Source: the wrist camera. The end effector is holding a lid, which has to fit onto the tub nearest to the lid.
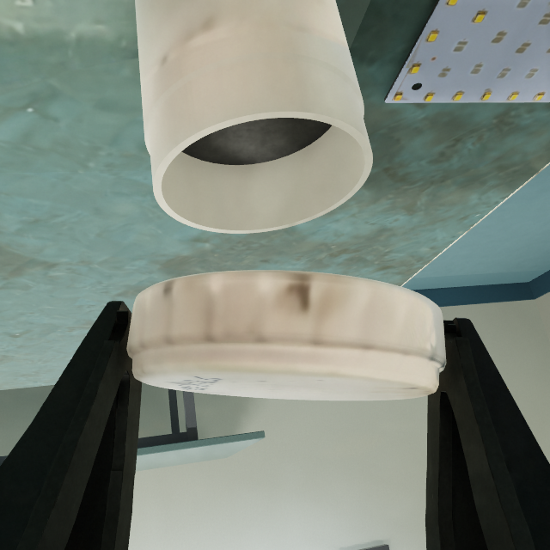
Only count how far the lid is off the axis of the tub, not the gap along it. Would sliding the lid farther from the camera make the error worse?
No

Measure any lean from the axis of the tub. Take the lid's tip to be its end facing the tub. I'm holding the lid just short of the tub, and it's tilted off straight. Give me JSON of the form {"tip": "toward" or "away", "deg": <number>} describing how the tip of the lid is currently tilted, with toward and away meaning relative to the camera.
{"tip": "toward", "deg": 4}

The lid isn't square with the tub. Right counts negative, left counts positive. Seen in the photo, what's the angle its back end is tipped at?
12°
